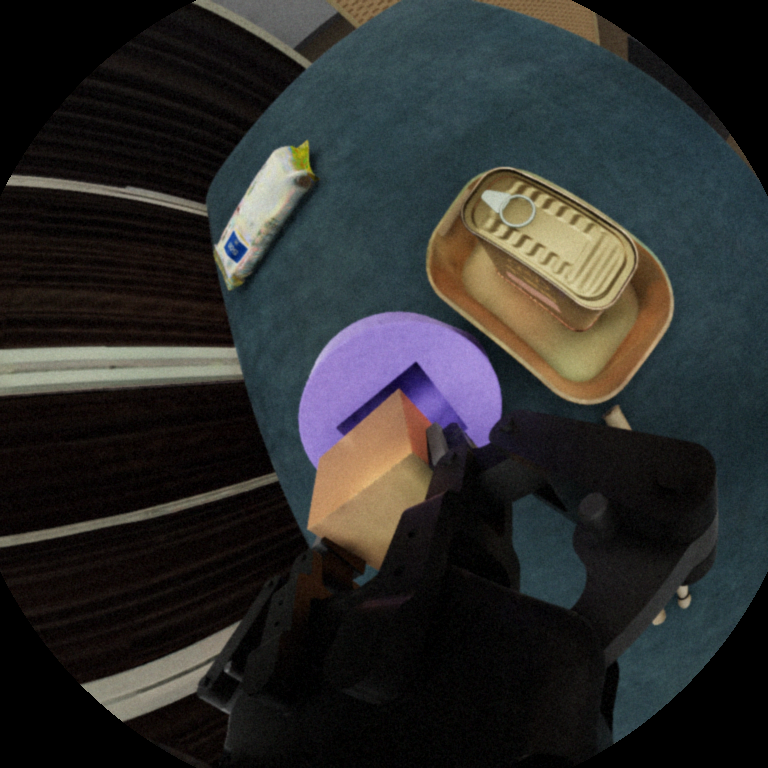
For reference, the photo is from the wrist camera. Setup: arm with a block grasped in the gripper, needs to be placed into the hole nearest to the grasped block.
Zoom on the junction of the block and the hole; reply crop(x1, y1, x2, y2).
crop(290, 280, 540, 530)
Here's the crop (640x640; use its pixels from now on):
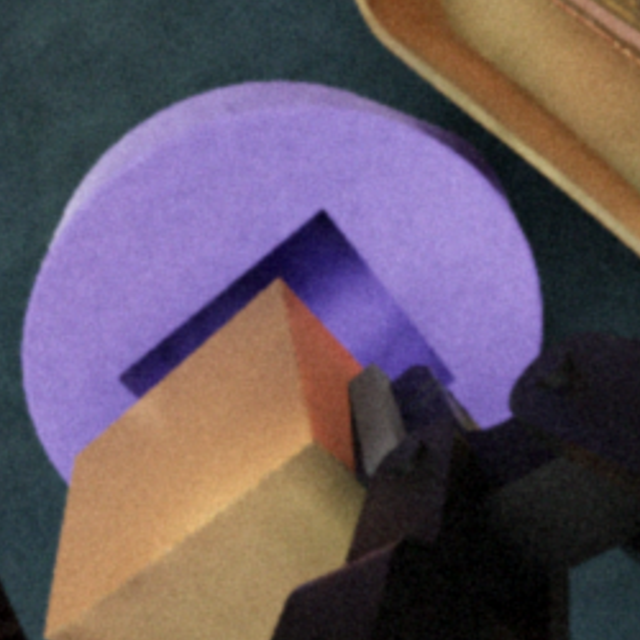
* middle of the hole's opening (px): x=294, y=378
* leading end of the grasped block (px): x=260, y=452
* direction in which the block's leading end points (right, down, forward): [-0.08, -0.34, 0.94]
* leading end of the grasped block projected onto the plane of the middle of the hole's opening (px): x=248, y=392
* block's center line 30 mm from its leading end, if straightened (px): x=281, y=557
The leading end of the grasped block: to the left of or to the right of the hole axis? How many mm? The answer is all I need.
left, 10.5 mm
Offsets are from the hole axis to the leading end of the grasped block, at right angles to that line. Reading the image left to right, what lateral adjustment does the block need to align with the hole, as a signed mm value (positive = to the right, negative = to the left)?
+10.5 mm
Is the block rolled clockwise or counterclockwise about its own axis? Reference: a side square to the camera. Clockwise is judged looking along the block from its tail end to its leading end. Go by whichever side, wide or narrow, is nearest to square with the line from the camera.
counterclockwise
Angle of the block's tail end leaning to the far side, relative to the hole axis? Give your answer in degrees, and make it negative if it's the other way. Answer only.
-1.9
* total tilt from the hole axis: 1.9 degrees
